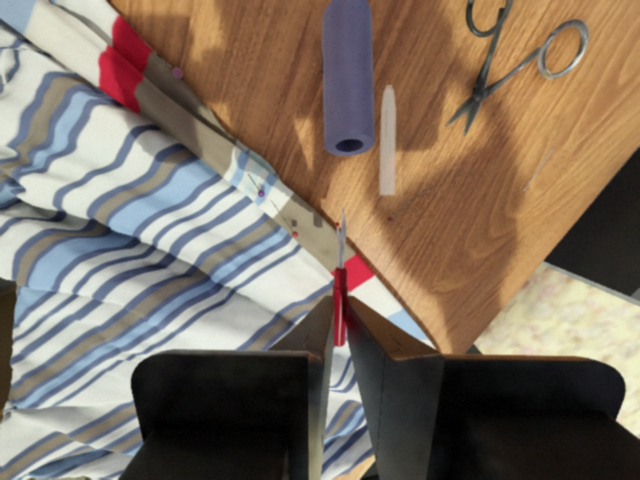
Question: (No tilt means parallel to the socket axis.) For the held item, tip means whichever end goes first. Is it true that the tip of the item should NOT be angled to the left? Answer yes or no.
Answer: no

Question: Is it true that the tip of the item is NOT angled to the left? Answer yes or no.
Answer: yes

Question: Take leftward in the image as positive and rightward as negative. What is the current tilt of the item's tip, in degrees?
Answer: -3°

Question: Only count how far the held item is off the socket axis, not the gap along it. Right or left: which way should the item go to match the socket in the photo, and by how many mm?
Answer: Right, 3 mm

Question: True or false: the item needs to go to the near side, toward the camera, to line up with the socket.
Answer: True

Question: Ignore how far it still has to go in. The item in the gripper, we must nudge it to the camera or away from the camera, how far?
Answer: To the camera, 2 mm.

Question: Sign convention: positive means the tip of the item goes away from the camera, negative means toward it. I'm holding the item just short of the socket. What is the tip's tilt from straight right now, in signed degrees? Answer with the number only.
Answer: -14

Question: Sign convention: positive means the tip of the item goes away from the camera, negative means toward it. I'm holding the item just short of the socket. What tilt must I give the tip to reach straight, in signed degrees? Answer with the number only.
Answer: 14
